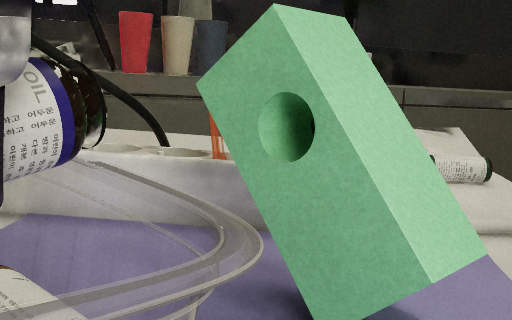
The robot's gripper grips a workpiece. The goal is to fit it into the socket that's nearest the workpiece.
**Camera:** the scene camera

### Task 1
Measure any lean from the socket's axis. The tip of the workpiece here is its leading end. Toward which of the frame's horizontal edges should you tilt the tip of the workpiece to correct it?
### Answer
Toward the bottom edge

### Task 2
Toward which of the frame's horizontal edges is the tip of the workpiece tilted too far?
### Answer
Toward the top edge

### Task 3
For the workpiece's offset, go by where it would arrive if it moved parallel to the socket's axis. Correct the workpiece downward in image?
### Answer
Yes

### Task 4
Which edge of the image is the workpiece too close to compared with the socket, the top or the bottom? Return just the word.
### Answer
top

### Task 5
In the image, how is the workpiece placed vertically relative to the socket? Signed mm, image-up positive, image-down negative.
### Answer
+8.5 mm

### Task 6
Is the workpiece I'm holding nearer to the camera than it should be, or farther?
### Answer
It's nearer than it should be.
